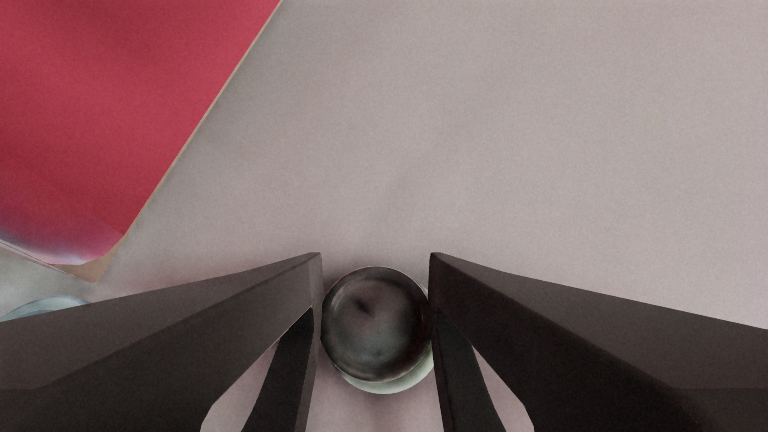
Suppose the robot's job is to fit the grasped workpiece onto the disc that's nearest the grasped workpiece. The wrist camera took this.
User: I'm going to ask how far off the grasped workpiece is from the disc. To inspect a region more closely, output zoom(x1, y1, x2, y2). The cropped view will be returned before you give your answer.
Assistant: zoom(260, 190, 490, 420)
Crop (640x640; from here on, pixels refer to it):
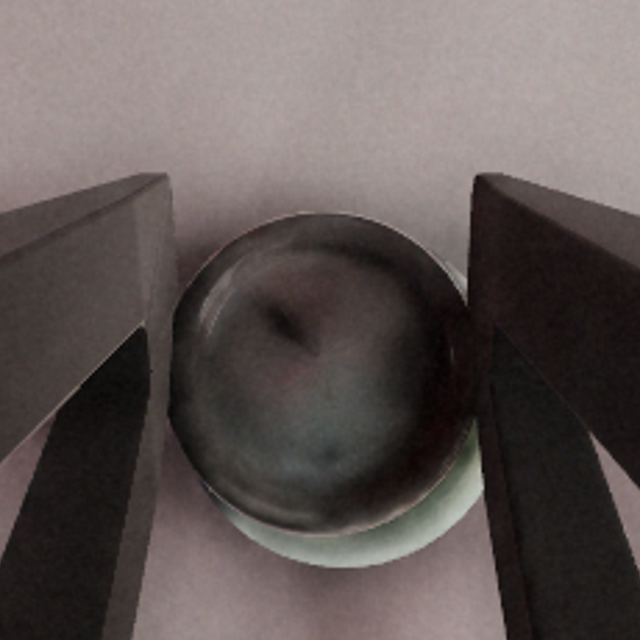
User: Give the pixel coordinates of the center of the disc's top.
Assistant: (343, 382)
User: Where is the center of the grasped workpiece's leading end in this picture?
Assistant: (322, 368)
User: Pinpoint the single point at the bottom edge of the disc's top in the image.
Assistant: (343, 564)
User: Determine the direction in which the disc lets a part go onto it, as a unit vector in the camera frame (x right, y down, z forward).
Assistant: [-0.01, 0.43, 0.90]
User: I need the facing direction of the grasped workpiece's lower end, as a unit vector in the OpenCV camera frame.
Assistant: [0.00, 0.47, 0.88]
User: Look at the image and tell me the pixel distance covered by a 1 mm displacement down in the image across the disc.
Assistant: 11.5
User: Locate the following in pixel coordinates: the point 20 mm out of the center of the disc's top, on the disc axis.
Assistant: (347, 330)
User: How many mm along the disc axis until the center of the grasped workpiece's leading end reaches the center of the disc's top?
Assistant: Can't tell exactly when looking along the axis: probably 1 to 12 mm. A side view would help.
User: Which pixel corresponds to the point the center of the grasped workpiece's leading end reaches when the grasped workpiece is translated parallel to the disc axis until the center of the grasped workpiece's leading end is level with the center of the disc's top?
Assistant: (322, 376)
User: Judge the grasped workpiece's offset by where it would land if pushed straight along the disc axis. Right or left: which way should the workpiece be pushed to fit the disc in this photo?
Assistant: It should be pushed to the right.
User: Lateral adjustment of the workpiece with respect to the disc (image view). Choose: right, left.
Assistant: Right
